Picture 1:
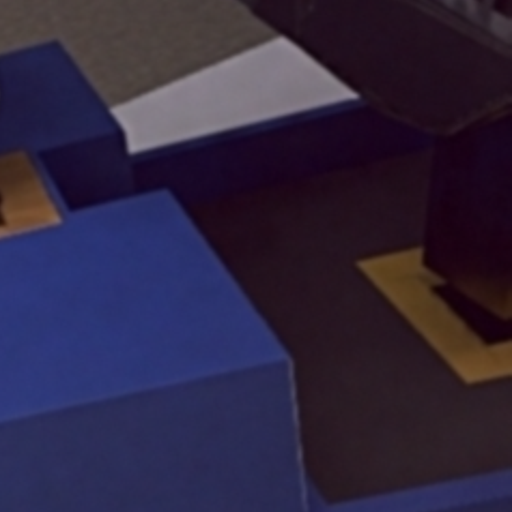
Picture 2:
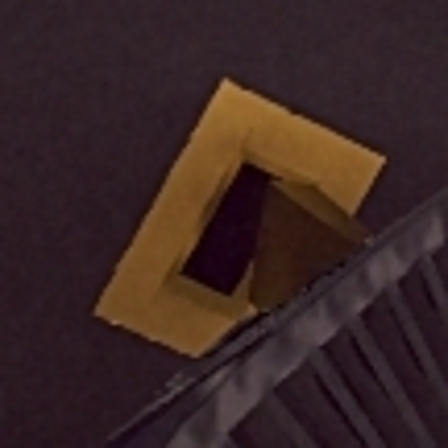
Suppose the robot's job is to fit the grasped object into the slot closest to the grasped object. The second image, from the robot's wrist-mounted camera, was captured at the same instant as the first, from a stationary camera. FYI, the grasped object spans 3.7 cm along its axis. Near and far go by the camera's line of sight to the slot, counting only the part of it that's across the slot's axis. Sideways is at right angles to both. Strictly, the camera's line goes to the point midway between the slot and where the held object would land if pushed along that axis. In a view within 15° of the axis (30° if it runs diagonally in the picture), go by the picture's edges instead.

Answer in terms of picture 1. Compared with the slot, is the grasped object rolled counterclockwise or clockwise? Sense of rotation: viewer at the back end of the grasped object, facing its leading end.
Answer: Counterclockwise

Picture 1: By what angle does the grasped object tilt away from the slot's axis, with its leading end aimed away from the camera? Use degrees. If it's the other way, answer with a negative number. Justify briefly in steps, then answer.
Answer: If it were straight, the grasped object would be seen about 53° from end-on
It's seen about 45° from end-on
Its back end leans 53 - 45 = 8° towards the camera, so its leading end points away from the camera
Final answer: 8

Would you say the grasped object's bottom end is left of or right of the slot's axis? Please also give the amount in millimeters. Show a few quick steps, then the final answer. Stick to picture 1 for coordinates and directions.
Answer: Leading end at [476, 284], slot at [481, 300]
Gap along the axis ≈ 4.9 mm
Pushed straight in, it lands at [477, 316]
Its miss has a component of 5.0 px left
Scale that way ≈ 9.85 px/mm
Offset = 5.0 / 9.85 = 0.5 mm
Final answer: Left, 0.5 mm

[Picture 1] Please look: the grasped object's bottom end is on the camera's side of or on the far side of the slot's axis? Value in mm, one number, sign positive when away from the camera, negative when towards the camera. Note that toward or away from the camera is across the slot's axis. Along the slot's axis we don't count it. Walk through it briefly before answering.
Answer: Picture 1: leading end at [476, 284], slot at [481, 300]
Picture 2: leading end at [280, 242], slot at [239, 236]
Let g be the gap along the axis, d the offset away from picture 1's camera, and s the offset to the right in picture 1
s ≈ -0.5 mm
In picture 1 it looks 2.0 mm out along the axis: 0.79 g + 0.61 d = 2.0
In picture 2 it looks 3.2 mm across the axis (right is positive): -0.98 d - 0.18 s = 3.2
Solving: g = 5.0 mm, d = -3.2 mm
Final answer: -3.2

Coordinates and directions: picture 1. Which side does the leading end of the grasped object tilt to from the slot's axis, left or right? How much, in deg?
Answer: Left, 4°

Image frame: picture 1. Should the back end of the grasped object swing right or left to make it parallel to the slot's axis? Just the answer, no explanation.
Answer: Left
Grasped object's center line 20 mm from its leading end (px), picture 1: [489, 157]
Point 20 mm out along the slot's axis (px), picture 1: [479, 164]
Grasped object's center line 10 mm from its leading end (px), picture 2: [311, 271]
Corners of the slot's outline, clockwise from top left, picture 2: [242, 153], [313, 187], [237, 316], [166, 284]
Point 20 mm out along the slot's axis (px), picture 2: [279, 327]
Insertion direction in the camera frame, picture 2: [-0.17, -0.27, 0.95]
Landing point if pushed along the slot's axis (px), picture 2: [270, 222]

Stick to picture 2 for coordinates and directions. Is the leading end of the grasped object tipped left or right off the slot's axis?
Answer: Left

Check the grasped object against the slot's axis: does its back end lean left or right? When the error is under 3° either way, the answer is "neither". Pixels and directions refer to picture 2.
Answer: Right
